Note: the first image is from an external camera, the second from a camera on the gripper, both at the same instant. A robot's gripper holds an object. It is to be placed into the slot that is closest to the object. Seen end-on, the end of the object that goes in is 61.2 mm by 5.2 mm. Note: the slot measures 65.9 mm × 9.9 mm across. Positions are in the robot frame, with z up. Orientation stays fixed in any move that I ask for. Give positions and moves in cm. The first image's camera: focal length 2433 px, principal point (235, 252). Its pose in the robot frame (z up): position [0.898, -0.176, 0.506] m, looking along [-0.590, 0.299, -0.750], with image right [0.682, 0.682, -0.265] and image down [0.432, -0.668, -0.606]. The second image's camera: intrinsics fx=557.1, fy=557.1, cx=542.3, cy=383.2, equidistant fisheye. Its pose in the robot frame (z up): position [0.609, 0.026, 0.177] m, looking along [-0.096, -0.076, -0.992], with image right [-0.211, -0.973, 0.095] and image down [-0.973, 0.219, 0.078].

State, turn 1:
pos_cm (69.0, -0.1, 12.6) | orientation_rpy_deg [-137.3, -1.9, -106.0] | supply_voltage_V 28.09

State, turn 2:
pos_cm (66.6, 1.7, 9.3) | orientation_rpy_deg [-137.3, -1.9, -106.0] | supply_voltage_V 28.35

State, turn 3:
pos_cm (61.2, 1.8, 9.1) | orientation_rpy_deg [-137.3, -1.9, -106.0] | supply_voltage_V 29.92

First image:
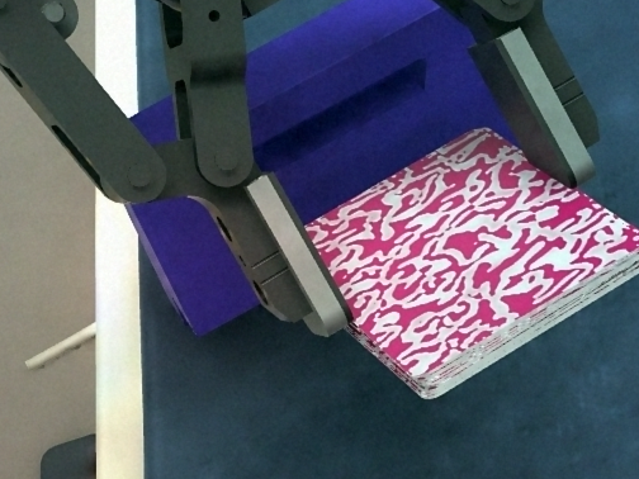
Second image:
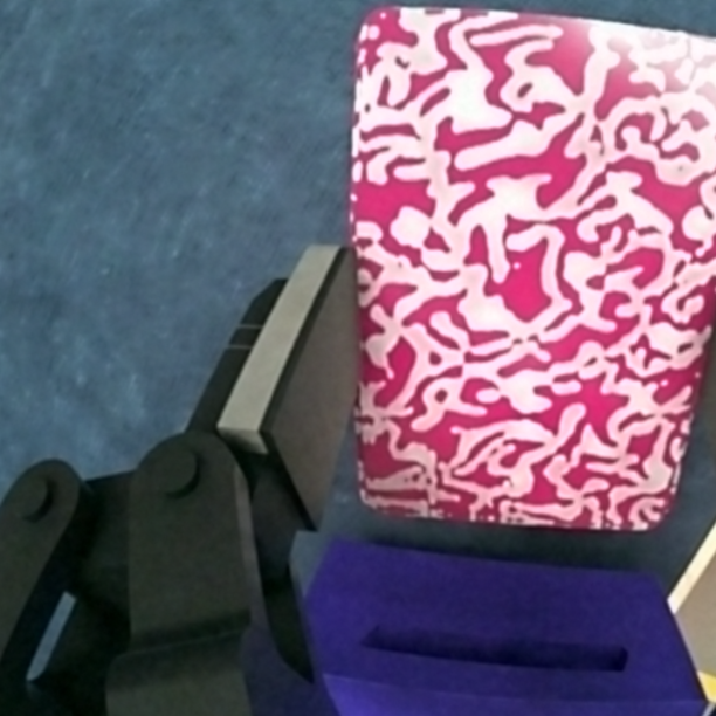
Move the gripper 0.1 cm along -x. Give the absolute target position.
(61.1, 1.8, 9.1)
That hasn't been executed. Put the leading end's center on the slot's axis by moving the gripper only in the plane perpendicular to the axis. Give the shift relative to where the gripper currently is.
(0.1, -0.1, -0.4)
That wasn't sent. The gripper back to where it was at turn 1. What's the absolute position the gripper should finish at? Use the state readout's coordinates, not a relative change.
(69.0, -0.1, 12.6)
